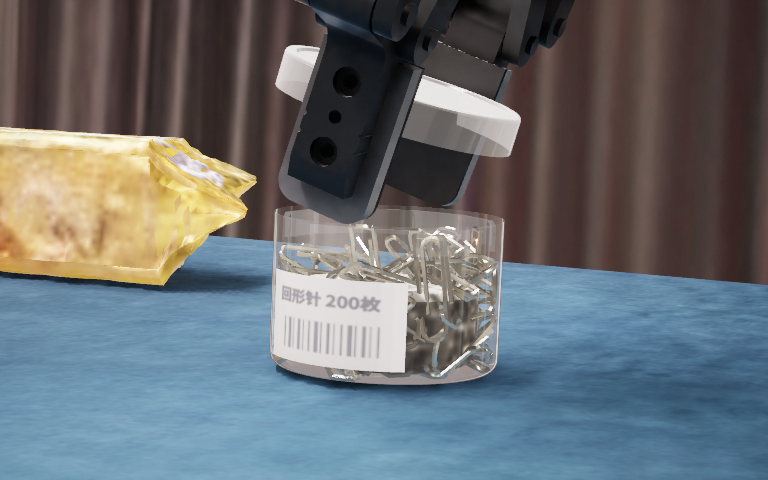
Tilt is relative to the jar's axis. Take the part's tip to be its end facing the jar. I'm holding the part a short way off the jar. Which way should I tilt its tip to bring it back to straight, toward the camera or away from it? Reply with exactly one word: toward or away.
toward
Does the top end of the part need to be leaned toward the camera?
No
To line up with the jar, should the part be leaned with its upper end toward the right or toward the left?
Its upper end should be leaned toward the left.
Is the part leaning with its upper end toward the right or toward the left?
Its upper end is leaning toward the right.
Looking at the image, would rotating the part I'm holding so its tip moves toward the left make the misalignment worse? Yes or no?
Yes
